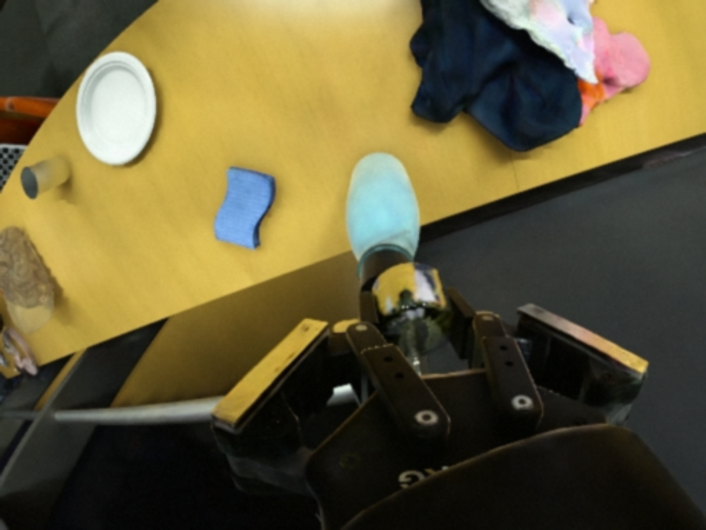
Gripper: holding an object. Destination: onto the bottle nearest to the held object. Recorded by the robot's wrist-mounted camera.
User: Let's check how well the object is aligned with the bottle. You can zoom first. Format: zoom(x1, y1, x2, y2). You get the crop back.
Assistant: zoom(340, 200, 500, 360)
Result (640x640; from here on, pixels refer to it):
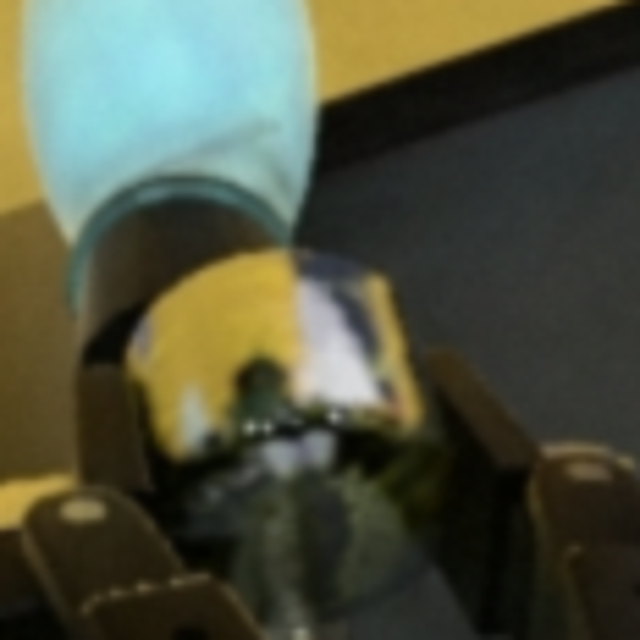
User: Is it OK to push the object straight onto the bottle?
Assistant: No. Swing the object's tail end 2° left and 7° to the near side, pivoting on its leading end. Move the object 11.4 mm left and 9.9 mm to the far side. Then slide it straight on.
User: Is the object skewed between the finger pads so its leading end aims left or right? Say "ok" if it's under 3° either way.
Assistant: ok
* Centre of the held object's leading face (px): (271, 366)
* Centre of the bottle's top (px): (190, 391)
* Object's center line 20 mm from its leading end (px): (292, 476)
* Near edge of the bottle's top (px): (177, 291)
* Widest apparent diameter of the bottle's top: 235 px
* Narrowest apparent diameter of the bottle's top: 188 px
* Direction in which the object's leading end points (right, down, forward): [0.00, -0.60, 0.80]
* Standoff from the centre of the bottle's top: 10.0 mm
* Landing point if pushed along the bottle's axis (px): (264, 325)
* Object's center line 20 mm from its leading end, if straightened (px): (285, 462)
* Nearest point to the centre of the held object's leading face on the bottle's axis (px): (193, 434)
